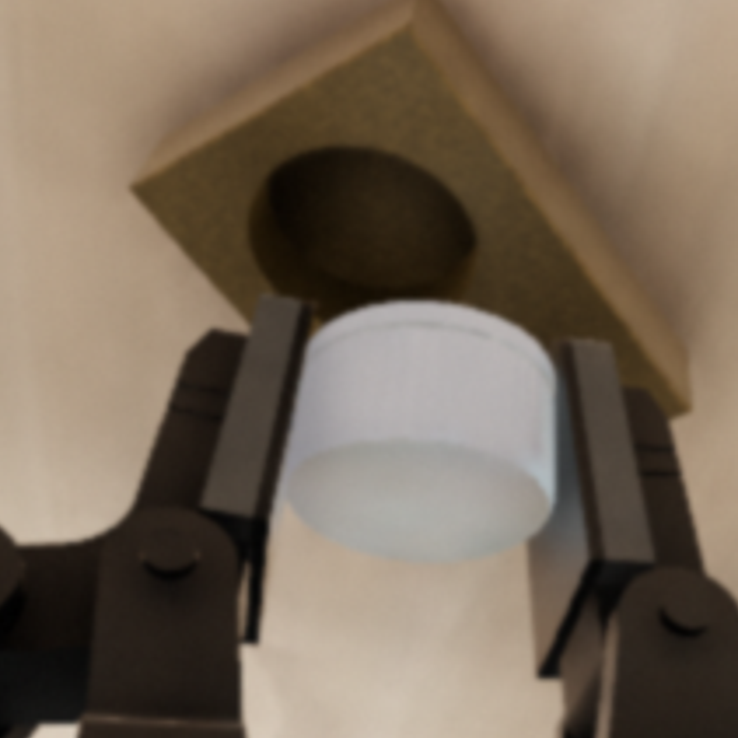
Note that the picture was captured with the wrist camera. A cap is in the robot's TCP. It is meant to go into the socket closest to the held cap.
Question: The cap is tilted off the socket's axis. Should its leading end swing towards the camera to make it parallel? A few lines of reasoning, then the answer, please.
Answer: If it were straight, the cap would be seen about 45° from end-on
It's seen about 55° from end-on
Its rear end leans 55 - 45 = 10° away from the camera, so its leading end points towards the camera
=> no
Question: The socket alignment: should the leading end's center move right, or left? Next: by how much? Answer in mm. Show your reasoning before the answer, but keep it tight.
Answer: Leading end at (427, 380), socket at (360, 245)
Gap along the axis ≈ 23.2 mm
Pushed straight in, it lands at (451, 264)
Its miss has a component of 92.6 px right
Scale that way ≈ 7.23 px/mm
Offset = 92.6 / 7.23 = 12.8 mm
=> left, 12.8 mm
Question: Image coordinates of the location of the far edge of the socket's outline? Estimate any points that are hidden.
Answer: (341, 328)
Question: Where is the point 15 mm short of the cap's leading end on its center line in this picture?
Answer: (418, 487)
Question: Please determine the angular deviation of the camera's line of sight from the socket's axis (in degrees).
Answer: 39 degrees
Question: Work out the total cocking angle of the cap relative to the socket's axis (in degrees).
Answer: 11 degrees
